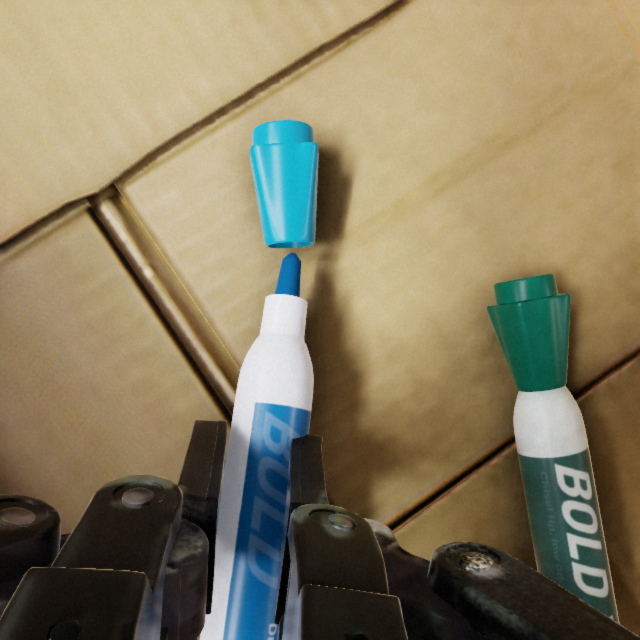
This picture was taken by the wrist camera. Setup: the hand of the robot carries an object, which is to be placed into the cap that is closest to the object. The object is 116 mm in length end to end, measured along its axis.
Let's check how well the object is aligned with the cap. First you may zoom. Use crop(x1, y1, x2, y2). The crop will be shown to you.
crop(210, 180, 390, 360)
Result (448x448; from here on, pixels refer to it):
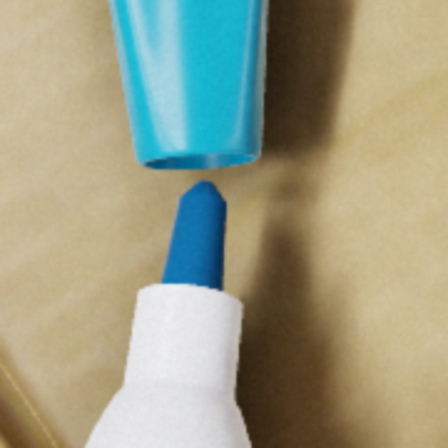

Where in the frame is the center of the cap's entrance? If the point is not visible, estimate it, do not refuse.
(199,161)

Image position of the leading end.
(205,183)

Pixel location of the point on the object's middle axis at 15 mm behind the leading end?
(186,330)

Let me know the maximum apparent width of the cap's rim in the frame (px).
110

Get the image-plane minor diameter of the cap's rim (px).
14

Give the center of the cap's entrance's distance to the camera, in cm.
14.8 cm

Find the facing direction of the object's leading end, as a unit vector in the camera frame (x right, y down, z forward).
[0.11, -0.96, 0.26]

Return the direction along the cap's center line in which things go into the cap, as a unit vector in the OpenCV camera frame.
[-0.06, -1.00, 0.00]

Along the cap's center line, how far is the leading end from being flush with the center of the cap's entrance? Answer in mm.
2.5 mm

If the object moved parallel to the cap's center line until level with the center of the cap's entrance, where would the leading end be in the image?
(203,157)

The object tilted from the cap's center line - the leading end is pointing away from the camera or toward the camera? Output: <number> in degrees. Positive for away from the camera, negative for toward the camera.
15

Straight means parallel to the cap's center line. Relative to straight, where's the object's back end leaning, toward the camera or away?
It's leaning toward the camera.

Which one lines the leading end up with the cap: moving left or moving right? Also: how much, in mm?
0.5 mm left

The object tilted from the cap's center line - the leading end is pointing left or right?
right

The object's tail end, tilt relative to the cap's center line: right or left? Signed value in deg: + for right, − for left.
-10

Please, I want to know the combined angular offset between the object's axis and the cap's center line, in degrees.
18
